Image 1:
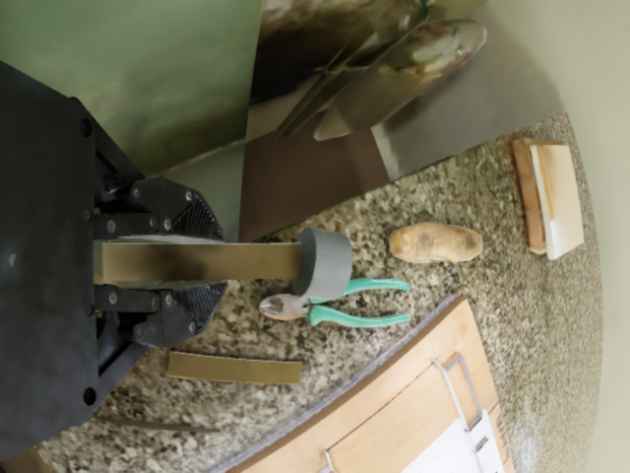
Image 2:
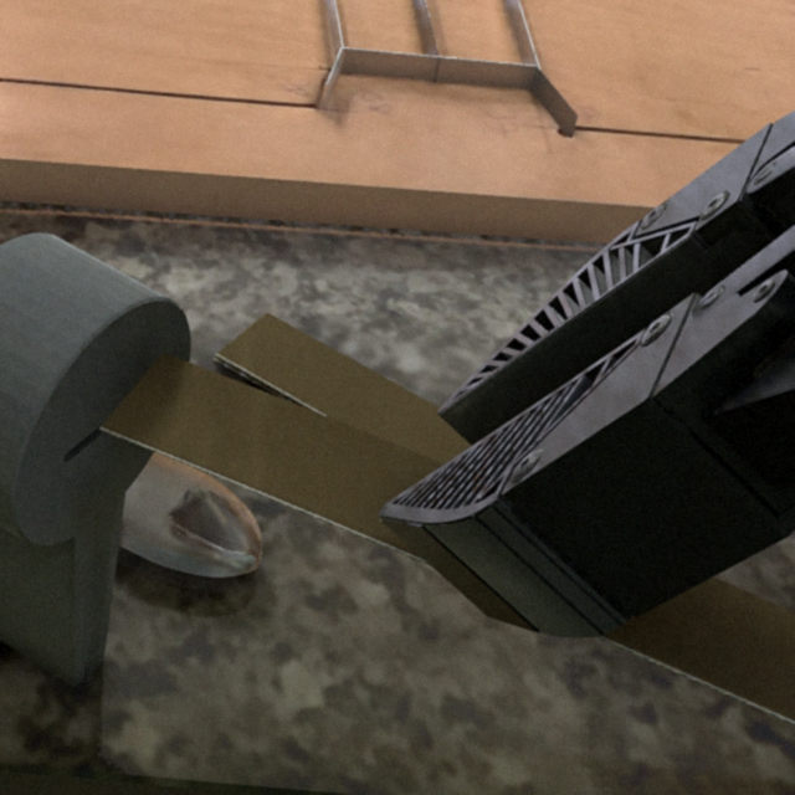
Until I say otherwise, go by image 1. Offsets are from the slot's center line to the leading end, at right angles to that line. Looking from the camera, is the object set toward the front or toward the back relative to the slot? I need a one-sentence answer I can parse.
It is set toward the front.

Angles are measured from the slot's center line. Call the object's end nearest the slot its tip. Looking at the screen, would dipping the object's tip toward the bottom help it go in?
Yes

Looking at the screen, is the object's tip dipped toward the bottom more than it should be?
No

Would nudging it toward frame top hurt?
Yes

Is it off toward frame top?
Yes

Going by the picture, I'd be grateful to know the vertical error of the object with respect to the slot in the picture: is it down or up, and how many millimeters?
Up, 1.1 mm
